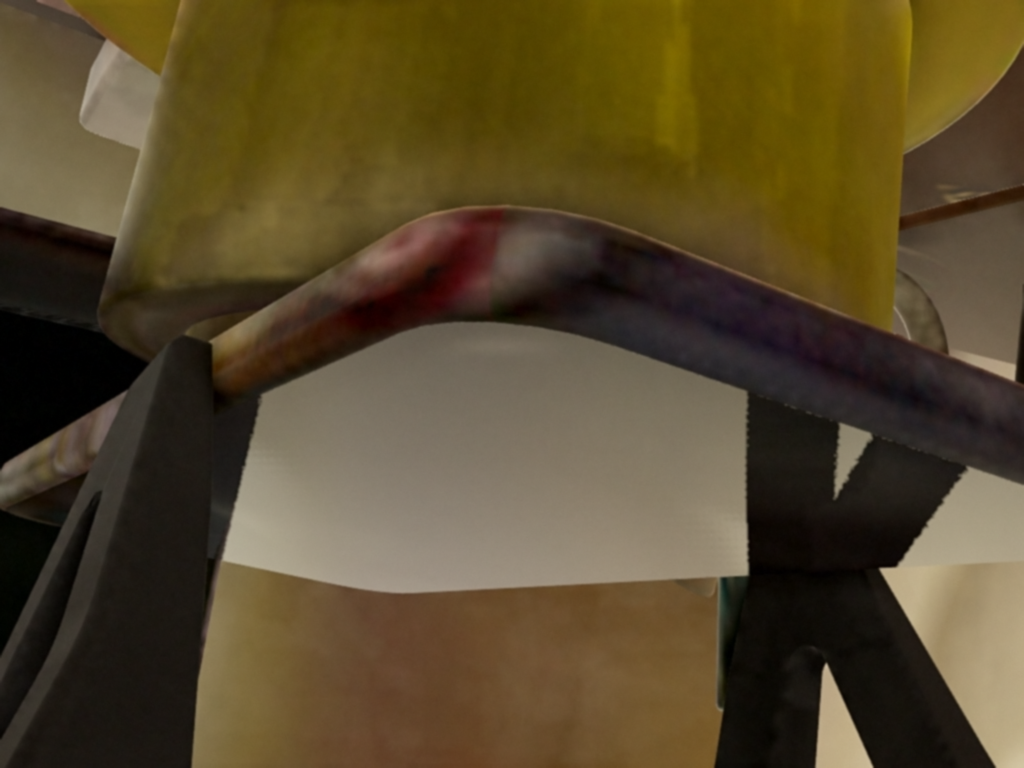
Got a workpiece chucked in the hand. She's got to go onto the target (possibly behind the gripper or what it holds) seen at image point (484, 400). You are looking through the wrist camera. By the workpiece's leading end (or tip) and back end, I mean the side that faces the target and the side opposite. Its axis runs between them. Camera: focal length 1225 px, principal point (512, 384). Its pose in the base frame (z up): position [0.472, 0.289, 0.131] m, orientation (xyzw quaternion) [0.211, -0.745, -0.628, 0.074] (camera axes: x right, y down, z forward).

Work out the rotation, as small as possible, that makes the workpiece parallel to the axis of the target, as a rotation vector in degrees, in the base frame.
[-5, -2, 0]
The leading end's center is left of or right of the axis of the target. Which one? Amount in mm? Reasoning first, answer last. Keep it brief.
Leading end at (426, 464), target at (484, 400)
Gap along the axis ≈ 8.3 mm
Pushed straight on, it lands at (437, 400)
Its miss has a component of 46.4 px left
Scale that way ≈ 7.92 px/mm
Offset = 46.4 / 7.92 = 5.9 mm
Final answer: Left, 5.9 mm
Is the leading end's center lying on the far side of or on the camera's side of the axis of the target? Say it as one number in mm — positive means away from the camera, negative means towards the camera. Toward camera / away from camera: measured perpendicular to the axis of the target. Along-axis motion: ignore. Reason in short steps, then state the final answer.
Leading end at (426, 464), target at (484, 400)
Gap along the axis ≈ 8.3 mm
Pushed straight on, it lands at (437, 400)
Its miss has a component of 8.2 px away from the camera
Scale that way ≈ 1.43 px/mm
Offset = 8.2 / 1.43 = 5.7 mm
Final answer: 5.7
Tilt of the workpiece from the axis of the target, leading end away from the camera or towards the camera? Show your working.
If it were straight, the workpiece would be seen about 83° from end-on
It's seen about 78° from end-on
Its back end leans 83 - 78 = 5° towards the camera, so its leading end points away from the camera
Final answer: Away
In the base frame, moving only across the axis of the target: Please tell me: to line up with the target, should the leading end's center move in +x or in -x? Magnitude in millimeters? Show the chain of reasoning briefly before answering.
Move right ≈ 5.9 mm, along [-0.94, -0.35, 0.00]
Move away from the camera ≈ -5.7 mm, along [-0.35, 0.94, 0.00]
x: 5.9 × -0.94 + -5.7 × -0.35 = -3.6 mm
Final answer: -x, 3.6 mm
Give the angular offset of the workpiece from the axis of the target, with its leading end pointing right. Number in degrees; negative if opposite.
0
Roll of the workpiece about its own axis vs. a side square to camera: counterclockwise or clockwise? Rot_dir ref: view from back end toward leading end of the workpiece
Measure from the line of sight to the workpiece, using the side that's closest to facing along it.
Clockwise
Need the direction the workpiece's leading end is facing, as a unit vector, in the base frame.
[-0.03, 0.09, -1.00]
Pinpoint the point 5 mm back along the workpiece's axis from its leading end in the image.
(420, 502)
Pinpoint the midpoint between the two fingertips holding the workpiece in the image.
(529, 456)
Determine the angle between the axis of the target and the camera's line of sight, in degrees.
79°
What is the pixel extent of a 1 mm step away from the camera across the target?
1.5
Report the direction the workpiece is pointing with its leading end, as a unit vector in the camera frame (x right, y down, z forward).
[0.14, -0.95, 0.29]
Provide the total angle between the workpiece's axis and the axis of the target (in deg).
5°
